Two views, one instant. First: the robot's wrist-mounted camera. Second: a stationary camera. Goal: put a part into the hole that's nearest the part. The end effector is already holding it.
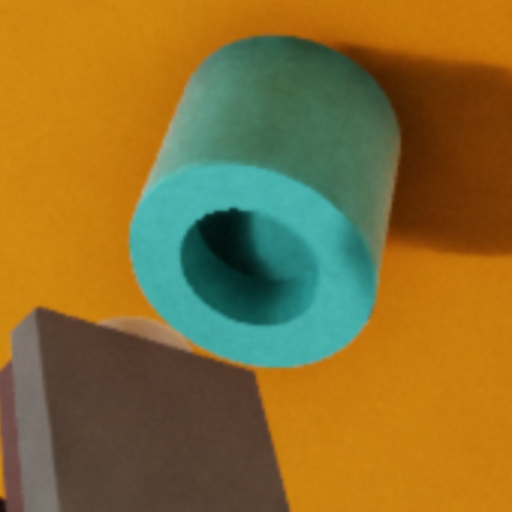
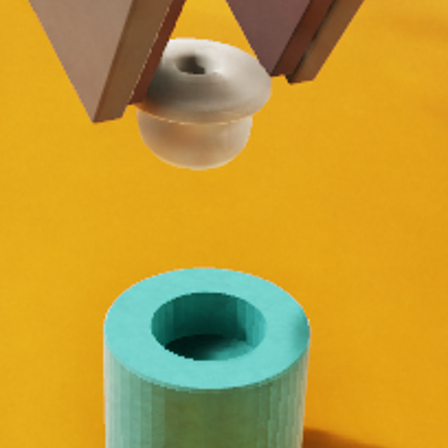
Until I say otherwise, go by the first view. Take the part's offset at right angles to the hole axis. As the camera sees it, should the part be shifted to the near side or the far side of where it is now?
the far side

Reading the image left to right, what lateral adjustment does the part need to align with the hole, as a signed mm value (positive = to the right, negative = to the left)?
+6.5 mm

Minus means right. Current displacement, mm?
6.5 mm
